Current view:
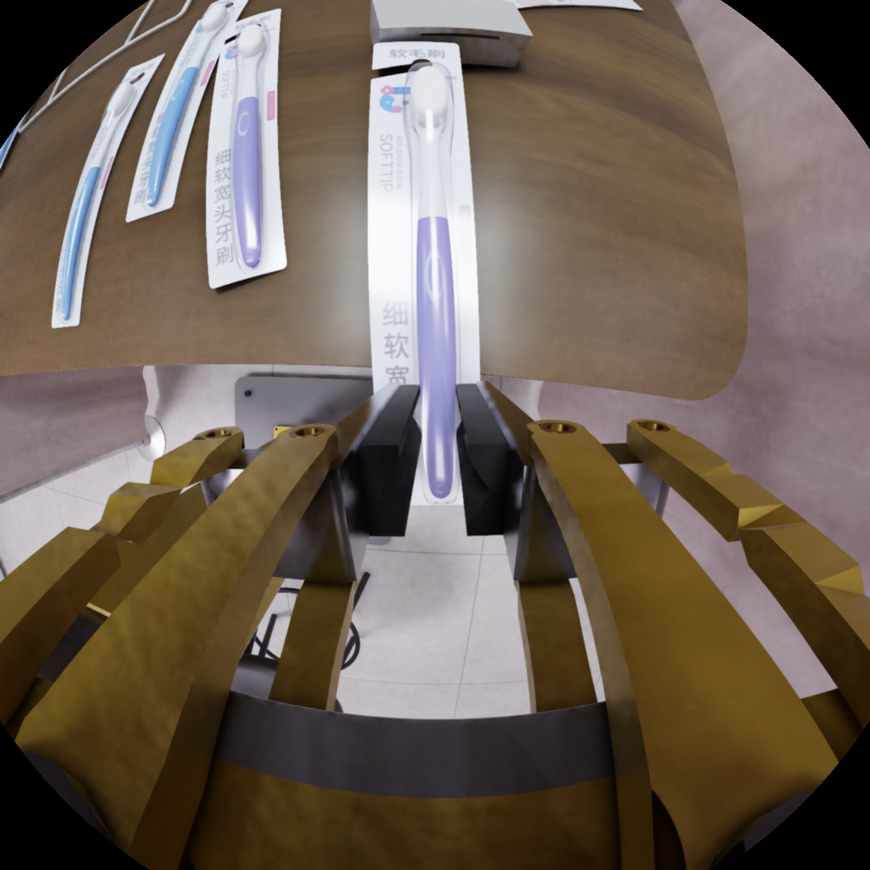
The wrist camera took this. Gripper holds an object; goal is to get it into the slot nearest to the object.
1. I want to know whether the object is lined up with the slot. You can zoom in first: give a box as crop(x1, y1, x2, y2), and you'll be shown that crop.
crop(220, 0, 590, 370)
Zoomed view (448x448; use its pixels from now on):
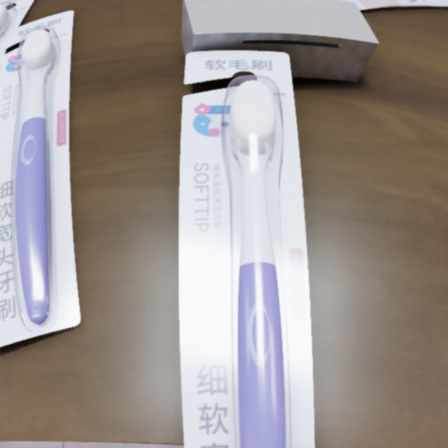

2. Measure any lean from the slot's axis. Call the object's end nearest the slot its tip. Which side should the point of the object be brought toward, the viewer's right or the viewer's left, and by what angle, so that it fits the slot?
The viewer's left, 9°

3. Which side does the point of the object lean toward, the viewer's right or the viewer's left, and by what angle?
The viewer's right, 9°

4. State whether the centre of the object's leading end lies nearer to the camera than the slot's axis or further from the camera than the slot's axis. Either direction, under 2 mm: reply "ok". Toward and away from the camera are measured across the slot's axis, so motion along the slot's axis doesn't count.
nearer

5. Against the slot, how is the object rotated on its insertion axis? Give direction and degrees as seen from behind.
Anticlockwise 5°

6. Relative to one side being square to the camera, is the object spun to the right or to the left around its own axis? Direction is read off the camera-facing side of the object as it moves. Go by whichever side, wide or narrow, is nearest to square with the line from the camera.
right

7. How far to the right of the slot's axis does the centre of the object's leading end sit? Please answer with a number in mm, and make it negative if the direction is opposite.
-23
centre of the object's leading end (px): (237, 50)
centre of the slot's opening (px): (293, 42)
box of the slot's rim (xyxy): [242, 40, 340, 47]
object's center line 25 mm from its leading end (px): (238, 87)
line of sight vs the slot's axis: 41°
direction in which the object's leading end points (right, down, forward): [-0.04, -0.97, -0.23]
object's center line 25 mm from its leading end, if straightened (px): (248, 85)
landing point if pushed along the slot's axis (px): (235, 46)
